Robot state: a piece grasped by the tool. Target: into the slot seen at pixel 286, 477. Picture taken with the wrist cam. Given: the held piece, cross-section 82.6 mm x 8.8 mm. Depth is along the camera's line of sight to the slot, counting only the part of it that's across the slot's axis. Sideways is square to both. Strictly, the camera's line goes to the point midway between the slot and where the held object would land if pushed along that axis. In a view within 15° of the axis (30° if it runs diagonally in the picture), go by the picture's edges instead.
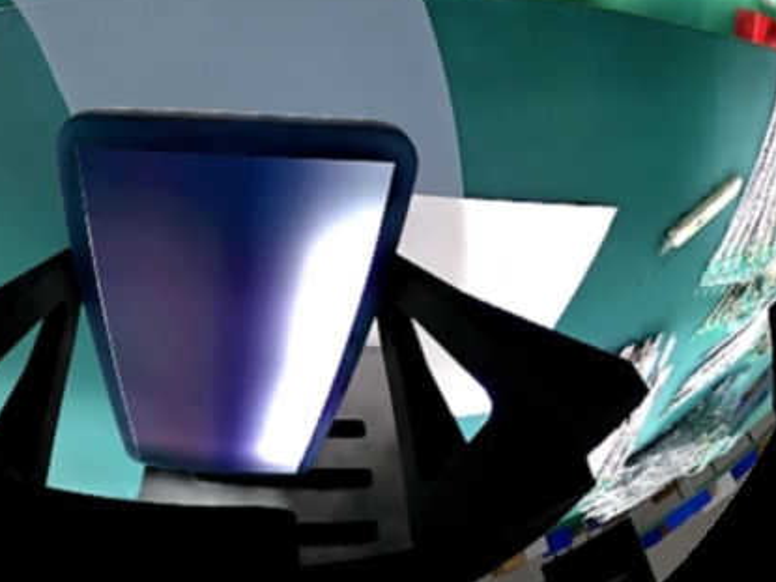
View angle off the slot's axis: 26°
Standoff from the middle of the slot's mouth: 4.0 mm
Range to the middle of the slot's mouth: 22.6 cm
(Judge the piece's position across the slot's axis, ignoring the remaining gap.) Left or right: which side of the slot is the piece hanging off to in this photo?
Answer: left
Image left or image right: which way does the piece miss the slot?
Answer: Image left
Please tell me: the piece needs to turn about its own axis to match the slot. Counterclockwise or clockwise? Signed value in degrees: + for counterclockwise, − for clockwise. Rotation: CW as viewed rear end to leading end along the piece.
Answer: -1
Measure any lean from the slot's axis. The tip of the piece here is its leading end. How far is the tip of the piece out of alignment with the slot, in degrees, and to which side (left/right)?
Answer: 4 degrees, right
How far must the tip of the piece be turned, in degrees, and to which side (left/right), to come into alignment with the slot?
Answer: 4 degrees, left
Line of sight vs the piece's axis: 23°
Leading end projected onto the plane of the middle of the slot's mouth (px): (217, 469)
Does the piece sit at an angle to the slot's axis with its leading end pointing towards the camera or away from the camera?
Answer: Away
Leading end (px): (218, 466)
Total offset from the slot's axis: 32.7 mm
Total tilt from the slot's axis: 5°
